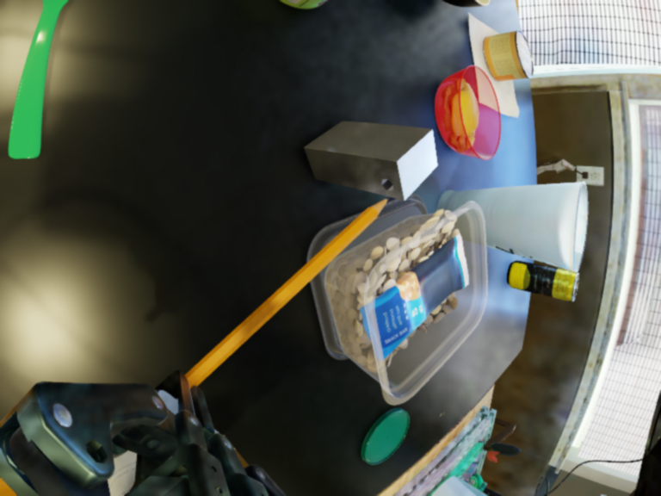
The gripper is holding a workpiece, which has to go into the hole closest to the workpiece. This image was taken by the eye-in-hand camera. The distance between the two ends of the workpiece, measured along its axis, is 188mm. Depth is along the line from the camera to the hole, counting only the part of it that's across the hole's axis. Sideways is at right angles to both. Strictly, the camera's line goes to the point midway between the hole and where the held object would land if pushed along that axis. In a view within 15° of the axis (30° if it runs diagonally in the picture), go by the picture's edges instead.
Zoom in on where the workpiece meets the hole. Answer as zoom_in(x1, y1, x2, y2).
zoom_in(350, 160, 450, 260)
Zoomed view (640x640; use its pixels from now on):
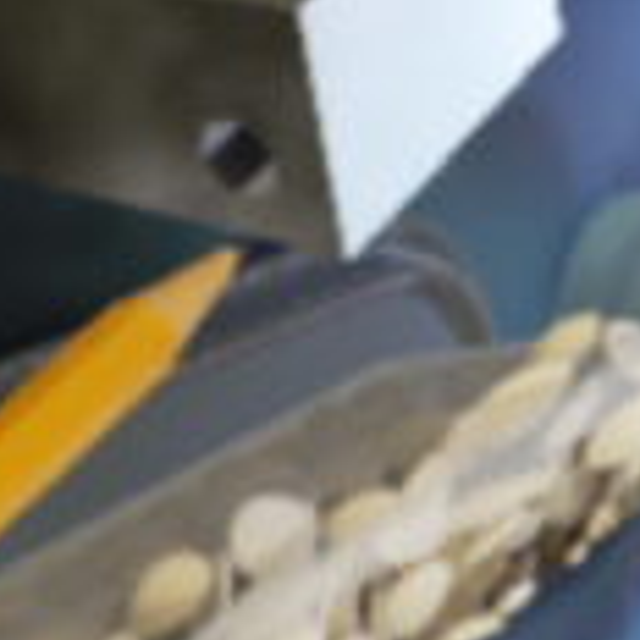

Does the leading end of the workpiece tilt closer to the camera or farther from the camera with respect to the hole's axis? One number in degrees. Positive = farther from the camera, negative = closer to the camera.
-2.3

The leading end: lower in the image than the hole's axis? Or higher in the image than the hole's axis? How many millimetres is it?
lower, 6.4 mm

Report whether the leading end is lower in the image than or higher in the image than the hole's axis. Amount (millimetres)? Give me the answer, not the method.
lower, 6.4 mm

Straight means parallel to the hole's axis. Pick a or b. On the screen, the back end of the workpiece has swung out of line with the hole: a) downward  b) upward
b

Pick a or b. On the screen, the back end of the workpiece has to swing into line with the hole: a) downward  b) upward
a

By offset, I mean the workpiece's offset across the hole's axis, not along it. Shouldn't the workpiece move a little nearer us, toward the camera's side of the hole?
No

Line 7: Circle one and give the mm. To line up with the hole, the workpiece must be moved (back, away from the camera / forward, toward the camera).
Back, away from the camera, 8.9 mm

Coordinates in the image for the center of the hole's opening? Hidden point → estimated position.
(238, 158)

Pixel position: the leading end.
(247, 238)

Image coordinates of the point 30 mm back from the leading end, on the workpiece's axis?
(49, 423)

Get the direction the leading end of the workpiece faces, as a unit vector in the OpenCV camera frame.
[0.68, -0.62, 0.39]

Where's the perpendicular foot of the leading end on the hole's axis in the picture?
(163, 230)

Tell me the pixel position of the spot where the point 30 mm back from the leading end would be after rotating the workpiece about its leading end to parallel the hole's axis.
(60, 425)

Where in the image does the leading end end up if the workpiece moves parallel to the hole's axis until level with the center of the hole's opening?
(322, 164)

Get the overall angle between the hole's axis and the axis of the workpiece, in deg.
2.8°
